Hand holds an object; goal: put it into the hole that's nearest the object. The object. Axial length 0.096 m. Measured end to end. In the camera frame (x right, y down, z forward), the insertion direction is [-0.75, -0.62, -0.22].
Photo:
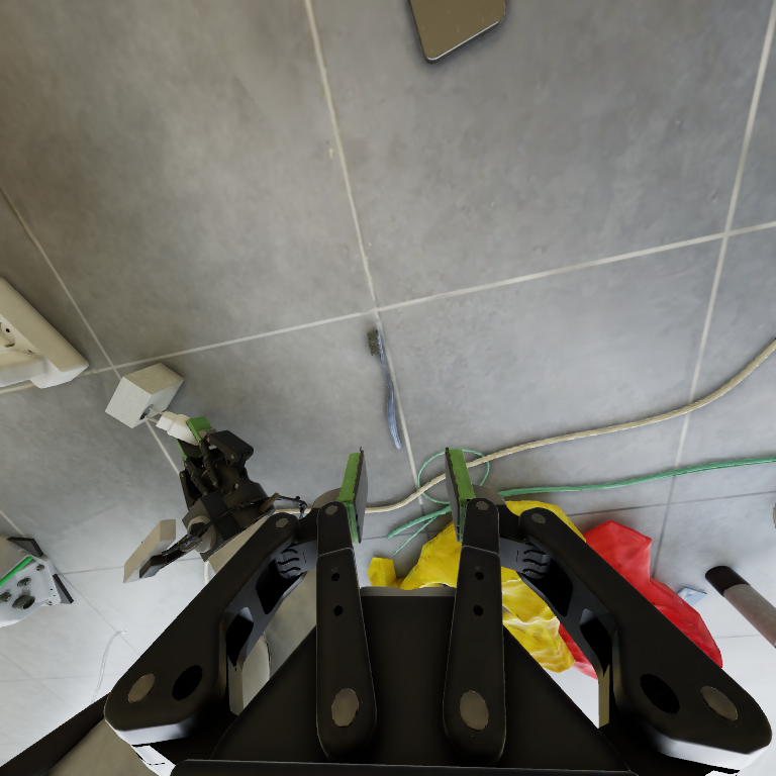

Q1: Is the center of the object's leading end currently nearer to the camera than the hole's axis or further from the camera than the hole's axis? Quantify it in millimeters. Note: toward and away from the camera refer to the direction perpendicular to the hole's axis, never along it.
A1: Hard to tell from this view: probably between 10.0 mm nearer and 8.0 mm further. I'd look again from closer, or from another side.
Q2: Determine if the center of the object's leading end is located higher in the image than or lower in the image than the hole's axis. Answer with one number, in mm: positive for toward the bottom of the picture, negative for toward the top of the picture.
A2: -0.4
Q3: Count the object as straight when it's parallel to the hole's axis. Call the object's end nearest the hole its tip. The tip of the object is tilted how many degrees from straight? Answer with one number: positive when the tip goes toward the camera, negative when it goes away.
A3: +8°
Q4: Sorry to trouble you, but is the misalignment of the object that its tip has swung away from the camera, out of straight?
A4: No
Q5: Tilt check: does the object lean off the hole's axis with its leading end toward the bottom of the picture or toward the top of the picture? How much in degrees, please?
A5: Down, 10 deg
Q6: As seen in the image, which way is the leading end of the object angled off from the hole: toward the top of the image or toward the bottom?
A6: bottom
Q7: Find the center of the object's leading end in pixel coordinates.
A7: [147, 412]
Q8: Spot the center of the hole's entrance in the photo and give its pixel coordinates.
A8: [146, 412]
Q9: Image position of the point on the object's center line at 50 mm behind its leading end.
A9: [185, 428]
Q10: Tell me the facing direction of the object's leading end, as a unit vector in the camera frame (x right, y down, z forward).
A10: [-0.75, -0.52, -0.42]
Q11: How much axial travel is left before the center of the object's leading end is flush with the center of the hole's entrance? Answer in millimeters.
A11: 0.9 mm
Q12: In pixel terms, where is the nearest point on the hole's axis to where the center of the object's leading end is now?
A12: [147, 412]
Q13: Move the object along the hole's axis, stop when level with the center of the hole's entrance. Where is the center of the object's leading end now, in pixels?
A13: [146, 411]
